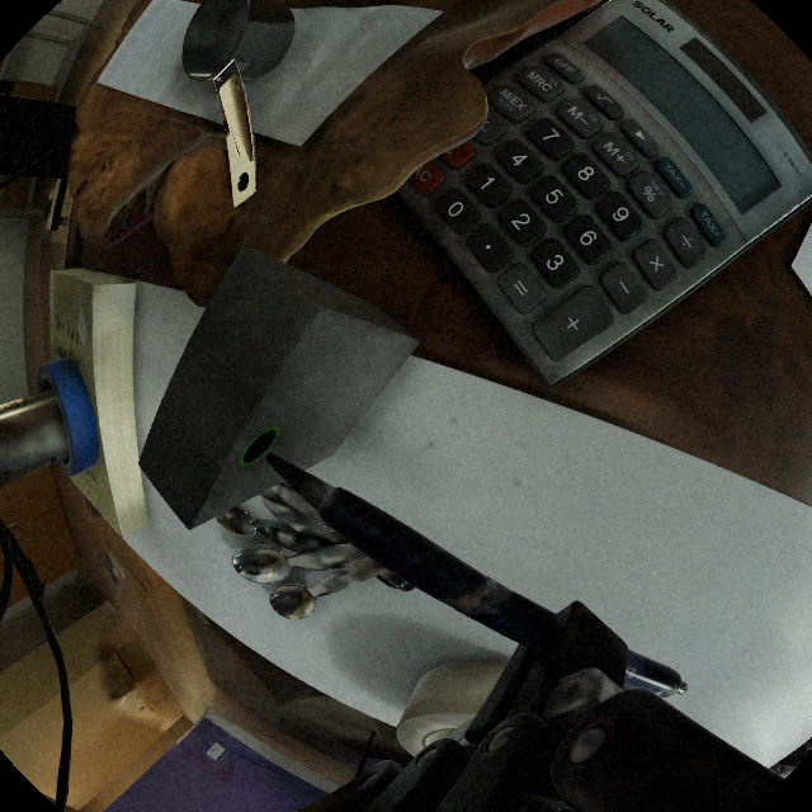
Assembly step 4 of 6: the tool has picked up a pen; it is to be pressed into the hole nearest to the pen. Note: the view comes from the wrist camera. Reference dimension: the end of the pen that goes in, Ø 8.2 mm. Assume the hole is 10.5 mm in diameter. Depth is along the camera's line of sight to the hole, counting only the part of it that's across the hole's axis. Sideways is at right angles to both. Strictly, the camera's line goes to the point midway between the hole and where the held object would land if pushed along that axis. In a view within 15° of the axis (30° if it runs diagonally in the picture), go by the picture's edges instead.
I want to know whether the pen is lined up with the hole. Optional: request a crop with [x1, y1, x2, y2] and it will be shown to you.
[210, 400, 400, 590]
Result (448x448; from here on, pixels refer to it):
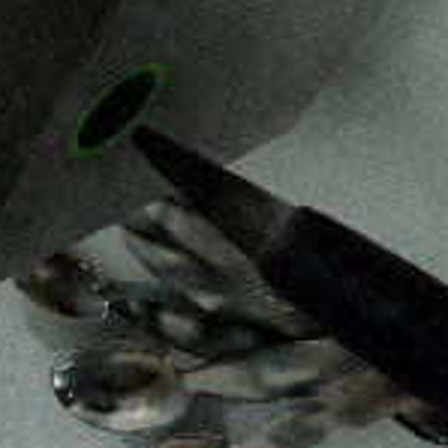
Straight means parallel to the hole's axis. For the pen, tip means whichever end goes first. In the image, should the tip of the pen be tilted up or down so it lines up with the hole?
up
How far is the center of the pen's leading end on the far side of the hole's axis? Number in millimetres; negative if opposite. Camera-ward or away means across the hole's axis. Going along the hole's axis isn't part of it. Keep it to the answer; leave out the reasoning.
-2.6
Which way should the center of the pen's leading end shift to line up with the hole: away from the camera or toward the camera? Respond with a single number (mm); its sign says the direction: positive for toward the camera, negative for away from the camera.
-2.6
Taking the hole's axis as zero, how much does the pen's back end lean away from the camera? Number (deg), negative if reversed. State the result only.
2
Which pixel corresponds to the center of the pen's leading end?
x=134, y=131
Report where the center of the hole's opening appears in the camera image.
x=117, y=110
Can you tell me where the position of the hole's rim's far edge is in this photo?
x=129, y=122
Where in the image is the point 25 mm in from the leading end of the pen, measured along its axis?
x=354, y=291
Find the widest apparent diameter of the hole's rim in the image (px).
106 px
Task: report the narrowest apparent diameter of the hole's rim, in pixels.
36 px
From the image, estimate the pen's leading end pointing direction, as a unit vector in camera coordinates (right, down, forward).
[-0.82, -0.56, 0.05]
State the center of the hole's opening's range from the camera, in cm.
8.6 cm
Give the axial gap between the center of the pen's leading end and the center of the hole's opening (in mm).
3.5 mm
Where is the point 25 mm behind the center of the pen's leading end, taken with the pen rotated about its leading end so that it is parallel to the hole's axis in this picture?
x=333, y=318
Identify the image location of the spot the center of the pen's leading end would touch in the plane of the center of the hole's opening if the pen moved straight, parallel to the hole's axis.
x=109, y=105
